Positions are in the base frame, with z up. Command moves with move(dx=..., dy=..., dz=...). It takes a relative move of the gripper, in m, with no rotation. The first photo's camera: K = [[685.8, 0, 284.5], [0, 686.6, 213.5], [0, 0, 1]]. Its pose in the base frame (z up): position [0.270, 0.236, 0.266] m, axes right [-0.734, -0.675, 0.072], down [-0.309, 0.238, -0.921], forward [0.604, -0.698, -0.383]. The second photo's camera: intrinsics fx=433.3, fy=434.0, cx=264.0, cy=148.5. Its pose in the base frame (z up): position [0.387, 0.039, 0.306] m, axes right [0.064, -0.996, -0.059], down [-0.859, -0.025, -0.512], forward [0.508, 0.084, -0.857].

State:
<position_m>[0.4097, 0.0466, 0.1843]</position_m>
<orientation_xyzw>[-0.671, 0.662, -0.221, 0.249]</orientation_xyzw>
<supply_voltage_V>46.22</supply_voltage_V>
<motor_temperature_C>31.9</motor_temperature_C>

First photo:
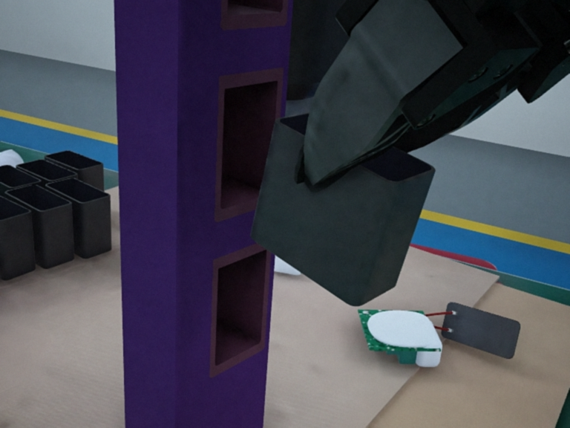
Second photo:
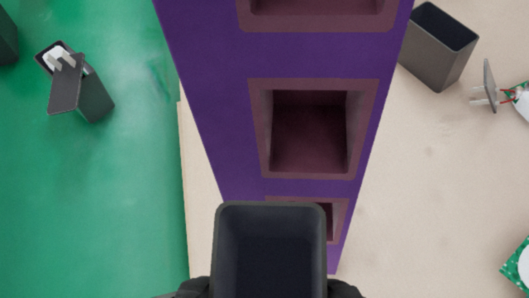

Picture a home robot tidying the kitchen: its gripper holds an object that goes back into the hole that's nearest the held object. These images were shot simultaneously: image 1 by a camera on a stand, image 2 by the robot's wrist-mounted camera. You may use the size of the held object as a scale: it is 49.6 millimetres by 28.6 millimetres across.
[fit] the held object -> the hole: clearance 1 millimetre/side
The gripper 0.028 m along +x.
move(dx=0.0280, dy=0.0000, dz=0.0000)
